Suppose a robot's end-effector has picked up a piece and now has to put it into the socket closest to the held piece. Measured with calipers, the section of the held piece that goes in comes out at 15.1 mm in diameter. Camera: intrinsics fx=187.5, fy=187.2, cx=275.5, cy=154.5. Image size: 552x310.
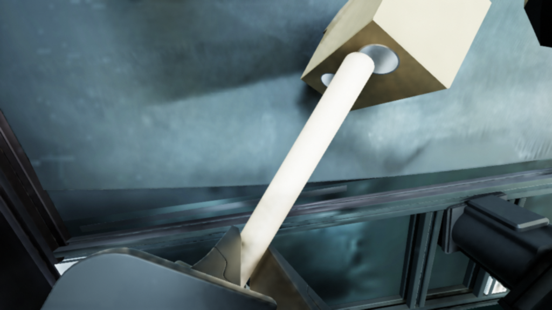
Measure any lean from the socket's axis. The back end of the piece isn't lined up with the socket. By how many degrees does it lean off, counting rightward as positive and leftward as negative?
-2°
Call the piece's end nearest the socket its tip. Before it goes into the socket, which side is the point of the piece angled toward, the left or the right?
It's angled toward the right.
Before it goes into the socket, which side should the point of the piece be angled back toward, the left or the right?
It should be angled back toward the left.
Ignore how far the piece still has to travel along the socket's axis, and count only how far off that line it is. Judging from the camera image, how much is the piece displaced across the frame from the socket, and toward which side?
6.4 mm toward the left
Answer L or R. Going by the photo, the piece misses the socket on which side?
L
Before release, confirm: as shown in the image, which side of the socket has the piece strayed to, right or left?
Left
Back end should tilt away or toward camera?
toward
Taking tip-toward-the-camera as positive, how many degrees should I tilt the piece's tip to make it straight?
-4 degrees
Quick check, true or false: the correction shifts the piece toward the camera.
True
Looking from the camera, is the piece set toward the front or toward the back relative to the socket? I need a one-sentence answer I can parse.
It is set toward the back.
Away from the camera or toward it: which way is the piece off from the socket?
away
